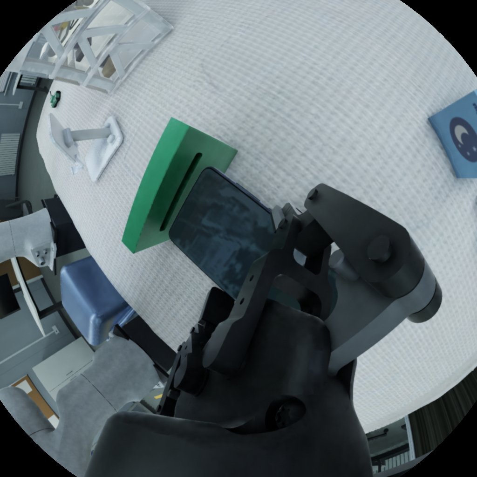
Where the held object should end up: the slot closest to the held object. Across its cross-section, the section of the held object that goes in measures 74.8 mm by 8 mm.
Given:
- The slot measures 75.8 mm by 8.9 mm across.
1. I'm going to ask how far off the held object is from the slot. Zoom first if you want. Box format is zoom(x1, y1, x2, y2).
zoom(130, 110, 330, 310)
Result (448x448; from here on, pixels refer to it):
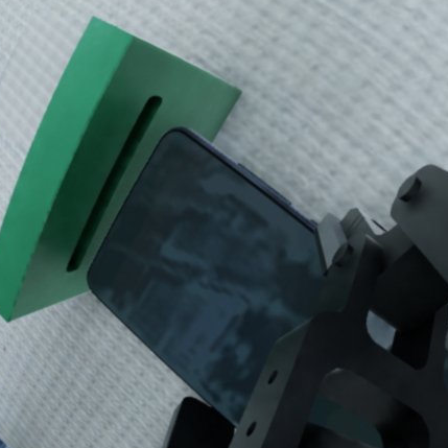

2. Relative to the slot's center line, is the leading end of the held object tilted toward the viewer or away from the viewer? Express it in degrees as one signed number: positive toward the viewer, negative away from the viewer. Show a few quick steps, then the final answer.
If it were straight, the held object would be seen about 63° from end-on
It's seen about 61° from end-on
Its rear end leans 63 - 61 = 2° toward the viewer, so its leading end points away from the viewer
=> -2

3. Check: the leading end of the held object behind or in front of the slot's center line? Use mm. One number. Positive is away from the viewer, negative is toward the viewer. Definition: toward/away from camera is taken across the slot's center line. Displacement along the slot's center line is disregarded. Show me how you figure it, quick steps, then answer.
Leading end at (124, 204), slot at (109, 189)
Gap along the axis ≈ 5.6 mm
Pushed straight in, it lands at (114, 196)
Its miss has a component of 8.9 px away from the viewer
Scale that way ≈ 1.29 px/mm
Offset = 8.9 / 1.29 = 6.9 mm
=> 6.9

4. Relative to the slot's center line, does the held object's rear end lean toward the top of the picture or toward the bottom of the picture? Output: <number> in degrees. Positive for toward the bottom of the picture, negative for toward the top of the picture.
3

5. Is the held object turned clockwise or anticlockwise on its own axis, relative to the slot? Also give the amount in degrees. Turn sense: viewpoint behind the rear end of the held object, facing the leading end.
0°
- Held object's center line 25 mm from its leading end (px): (171, 245)
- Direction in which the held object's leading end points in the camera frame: [-0.75, -0.64, 0.18]
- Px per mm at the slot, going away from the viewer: 1.3
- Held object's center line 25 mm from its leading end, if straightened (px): (174, 243)
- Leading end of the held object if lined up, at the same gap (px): (119, 197)
